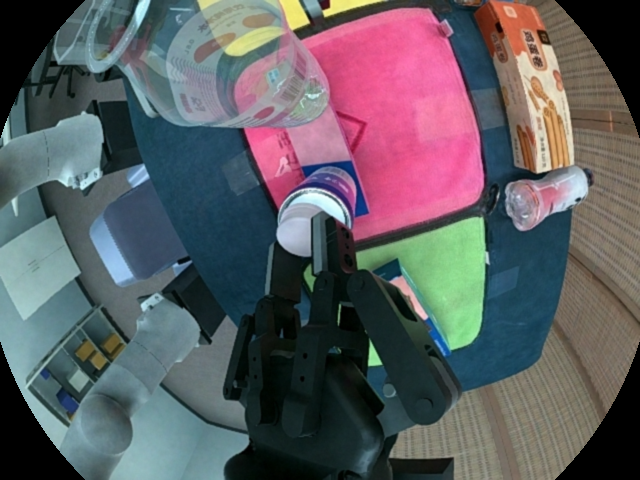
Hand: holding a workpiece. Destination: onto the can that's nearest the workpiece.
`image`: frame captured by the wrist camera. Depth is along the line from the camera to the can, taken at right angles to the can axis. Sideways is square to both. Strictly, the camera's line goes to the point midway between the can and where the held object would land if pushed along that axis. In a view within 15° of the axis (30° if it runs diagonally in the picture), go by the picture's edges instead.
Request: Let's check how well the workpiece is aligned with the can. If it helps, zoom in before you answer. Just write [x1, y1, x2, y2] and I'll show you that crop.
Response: [230, 130, 370, 270]
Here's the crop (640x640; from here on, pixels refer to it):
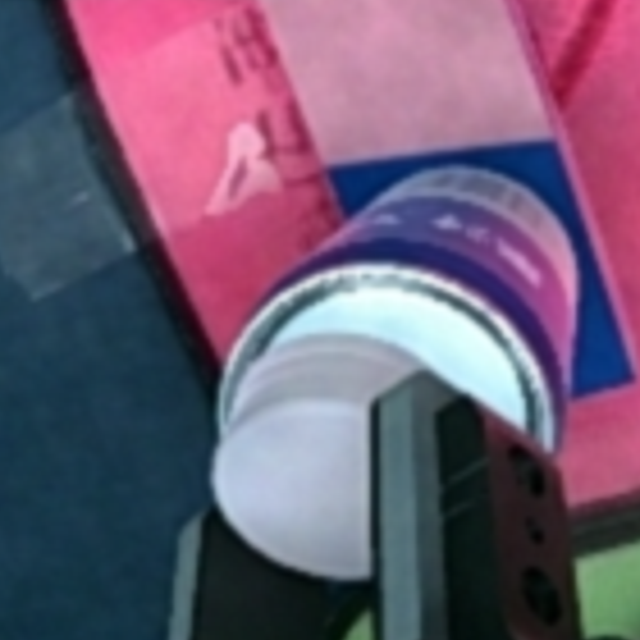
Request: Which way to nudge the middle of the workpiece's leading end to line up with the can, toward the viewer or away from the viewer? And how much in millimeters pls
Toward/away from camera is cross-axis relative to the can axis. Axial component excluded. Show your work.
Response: Leading end at (348, 426), can at (384, 427)
Gap along the axis ≈ 11.2 mm
Pushed straight on, it lands at (365, 398)
Its miss has a component of 16.3 px toward the viewer
Scale that way ≈ 6.12 px/mm
Offset = 16.3 / 6.12 = 2.7 mm
So: 2.7 mm away
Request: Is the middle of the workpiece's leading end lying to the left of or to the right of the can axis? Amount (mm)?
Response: 4.6 mm left
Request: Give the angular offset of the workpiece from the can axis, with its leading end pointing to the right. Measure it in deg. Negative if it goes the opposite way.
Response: -11
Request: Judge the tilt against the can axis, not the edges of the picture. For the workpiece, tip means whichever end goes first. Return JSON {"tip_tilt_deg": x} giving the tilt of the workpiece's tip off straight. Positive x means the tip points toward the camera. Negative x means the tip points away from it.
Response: {"tip_tilt_deg": 16}
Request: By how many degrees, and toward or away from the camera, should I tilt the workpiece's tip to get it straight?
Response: 16 degrees, away from the camera.
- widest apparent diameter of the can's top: 286 px
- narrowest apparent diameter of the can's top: 260 px
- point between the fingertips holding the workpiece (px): (346, 516)
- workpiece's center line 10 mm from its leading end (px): (337, 474)
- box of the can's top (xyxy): [246, 287, 528, 555]
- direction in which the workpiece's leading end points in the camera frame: [0.11, -0.70, 0.70]
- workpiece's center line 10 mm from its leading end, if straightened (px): (332, 453)
